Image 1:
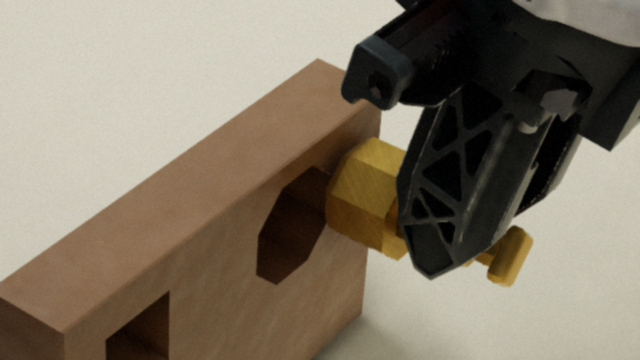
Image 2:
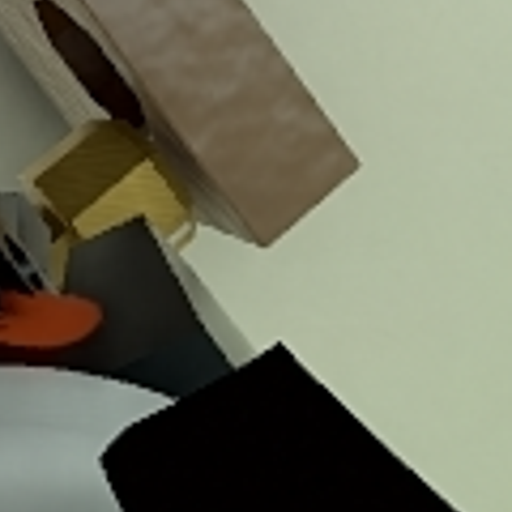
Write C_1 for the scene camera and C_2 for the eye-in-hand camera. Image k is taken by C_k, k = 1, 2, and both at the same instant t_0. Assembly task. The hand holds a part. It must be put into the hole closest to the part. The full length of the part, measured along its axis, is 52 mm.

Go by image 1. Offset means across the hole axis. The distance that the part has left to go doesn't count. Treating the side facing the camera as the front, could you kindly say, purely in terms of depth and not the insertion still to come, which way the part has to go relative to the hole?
Toward the front
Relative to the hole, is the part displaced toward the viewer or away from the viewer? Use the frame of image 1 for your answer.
Away from the viewer
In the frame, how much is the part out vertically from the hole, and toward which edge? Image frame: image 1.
16.1 mm, toward the top edge
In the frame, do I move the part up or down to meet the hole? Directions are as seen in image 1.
down
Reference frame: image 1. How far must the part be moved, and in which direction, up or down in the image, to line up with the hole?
16.1 mm down
